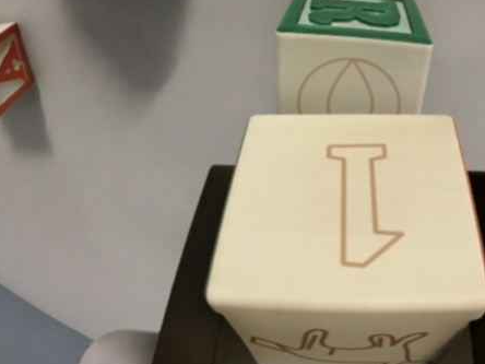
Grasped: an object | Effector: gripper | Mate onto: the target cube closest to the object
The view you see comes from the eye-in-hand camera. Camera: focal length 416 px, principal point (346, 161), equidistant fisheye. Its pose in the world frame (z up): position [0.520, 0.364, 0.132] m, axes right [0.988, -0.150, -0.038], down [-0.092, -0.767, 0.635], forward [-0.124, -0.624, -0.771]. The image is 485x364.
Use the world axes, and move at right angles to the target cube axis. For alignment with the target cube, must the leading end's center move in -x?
yes
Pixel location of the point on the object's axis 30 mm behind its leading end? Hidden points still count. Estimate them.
(347, 348)
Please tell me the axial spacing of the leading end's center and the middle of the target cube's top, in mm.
17.5 mm
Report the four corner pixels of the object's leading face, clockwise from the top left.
(247, 111), (455, 111), (430, 224), (276, 223)
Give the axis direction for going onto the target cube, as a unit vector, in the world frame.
[0.00, 0.00, -1.00]
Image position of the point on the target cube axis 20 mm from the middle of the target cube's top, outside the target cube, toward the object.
(344, 171)
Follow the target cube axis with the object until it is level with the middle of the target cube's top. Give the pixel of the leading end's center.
(354, 119)
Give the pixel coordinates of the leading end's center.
(351, 176)
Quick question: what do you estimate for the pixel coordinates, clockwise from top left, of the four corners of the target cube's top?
(273, 29), (435, 42), (409, 170), (277, 159)
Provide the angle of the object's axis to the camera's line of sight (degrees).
49 degrees
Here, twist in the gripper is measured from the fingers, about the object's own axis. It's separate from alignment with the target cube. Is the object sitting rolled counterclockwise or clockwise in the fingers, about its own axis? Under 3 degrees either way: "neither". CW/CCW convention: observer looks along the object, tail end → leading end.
neither
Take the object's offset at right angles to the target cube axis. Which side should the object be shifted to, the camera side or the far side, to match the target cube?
The camera side, 3.2 mm.
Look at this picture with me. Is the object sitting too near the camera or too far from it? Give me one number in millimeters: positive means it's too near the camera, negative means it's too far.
-3.2 mm
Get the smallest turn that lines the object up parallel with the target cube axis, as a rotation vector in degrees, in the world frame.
[-8, 1, 0]
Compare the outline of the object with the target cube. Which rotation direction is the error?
Counterclockwise
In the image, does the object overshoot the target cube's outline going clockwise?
No.
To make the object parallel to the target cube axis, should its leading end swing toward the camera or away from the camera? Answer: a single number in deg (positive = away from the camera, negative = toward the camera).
8
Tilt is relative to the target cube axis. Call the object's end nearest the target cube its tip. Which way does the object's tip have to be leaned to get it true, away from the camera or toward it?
Away
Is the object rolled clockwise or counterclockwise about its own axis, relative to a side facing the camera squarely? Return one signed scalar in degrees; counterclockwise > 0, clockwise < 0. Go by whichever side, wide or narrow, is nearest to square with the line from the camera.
2
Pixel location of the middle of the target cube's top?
(348, 106)
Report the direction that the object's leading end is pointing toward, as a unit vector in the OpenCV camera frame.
[0.03, -0.74, 0.68]
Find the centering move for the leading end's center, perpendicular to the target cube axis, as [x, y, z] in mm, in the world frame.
[-0.6, 3.4, 0.0]
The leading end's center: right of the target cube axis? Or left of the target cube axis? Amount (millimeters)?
right, 1.3 mm
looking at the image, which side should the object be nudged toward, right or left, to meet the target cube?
left
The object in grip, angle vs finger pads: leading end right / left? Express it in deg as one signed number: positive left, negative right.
0
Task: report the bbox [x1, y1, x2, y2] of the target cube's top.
[273, 29, 435, 170]
